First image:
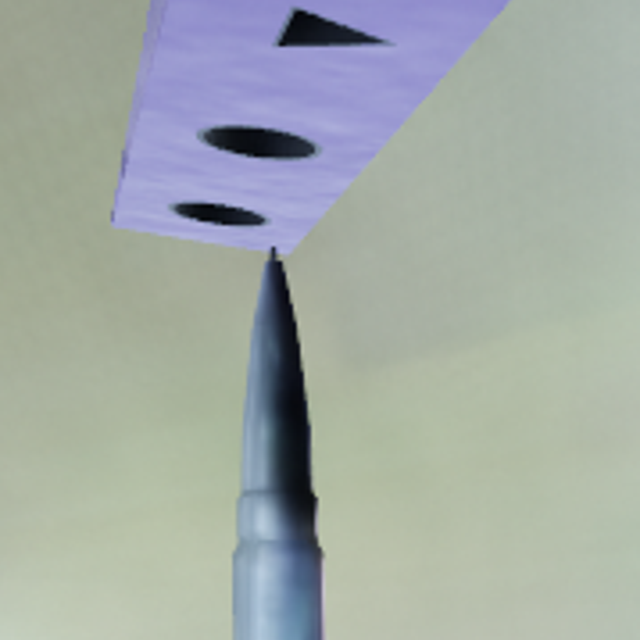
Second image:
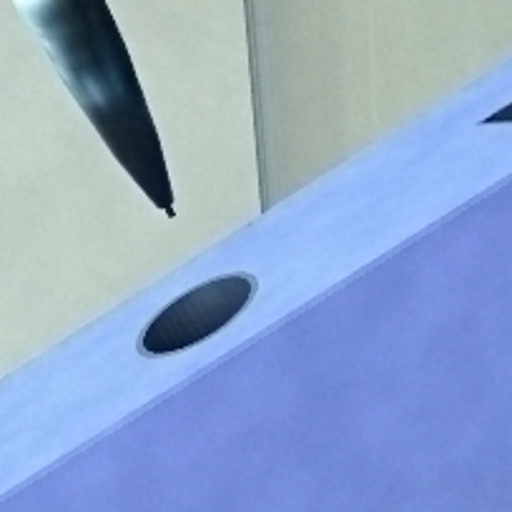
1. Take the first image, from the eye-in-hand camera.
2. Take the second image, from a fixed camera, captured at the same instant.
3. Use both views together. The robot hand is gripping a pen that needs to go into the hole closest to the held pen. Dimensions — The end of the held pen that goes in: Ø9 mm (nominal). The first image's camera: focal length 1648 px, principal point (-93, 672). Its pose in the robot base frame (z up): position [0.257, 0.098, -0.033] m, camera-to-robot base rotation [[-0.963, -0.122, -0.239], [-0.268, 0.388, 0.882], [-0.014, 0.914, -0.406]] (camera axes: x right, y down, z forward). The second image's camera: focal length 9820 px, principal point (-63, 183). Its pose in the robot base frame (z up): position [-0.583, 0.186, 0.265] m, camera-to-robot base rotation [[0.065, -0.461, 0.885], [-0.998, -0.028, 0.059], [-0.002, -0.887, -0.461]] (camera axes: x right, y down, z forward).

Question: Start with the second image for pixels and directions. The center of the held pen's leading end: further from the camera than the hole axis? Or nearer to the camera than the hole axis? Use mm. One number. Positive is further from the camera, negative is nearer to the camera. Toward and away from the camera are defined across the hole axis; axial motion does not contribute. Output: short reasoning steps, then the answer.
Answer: The second image: leading end at (171, 215), hole at (196, 314)
The first image: leading end at (273, 247), hole at (258, 143)
Let g be the gap along the axis, d the offset away from the second image's camera, and s the offset to the right in the second image
s ≈ 2.8 mm
In the second image it looks 8.6 mm out along the axis: 0.93 g + 0.37 d = 8.6
In the first image it looks 3.3 mm across the axis (right is positive): -0.99 d + 0.11 s = 3.3
Solving: g = 10.4 mm, d = -3.0 mm
Answer: -3.0

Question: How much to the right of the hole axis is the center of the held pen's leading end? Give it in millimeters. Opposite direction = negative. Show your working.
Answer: Leading end at (171, 215), hole at (196, 314)
Gap along the axis ≈ 10.5 mm
Pushed straight in, it lands at (229, 309)
Its miss has a component of 31.1 px to the right
Scale that way ≈ 11.21 px/mm
Offset = 31.1 / 11.21 = 2.8 mm
Answer: 2.8

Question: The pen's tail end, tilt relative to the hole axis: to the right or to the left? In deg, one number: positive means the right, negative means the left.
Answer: 4

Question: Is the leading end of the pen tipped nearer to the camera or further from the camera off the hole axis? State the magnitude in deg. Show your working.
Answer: If it were straight, the pen would be seen about 69° from end-on
It's seen about 58° from end-on
Its tail end leans 69 - 58 = 11° nearer to the camera, so its leading end points further from the camera
Answer: 11° further
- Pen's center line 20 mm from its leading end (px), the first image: (275, 448)
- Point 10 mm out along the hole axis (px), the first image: (240, 242)
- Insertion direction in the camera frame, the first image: [0.17, -0.98, -0.08]
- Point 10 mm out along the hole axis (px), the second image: (141, 226)
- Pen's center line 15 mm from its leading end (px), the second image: (106, 86)
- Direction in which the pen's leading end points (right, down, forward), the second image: [0.40, 0.76, 0.52]
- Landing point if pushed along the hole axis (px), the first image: (293, 141)
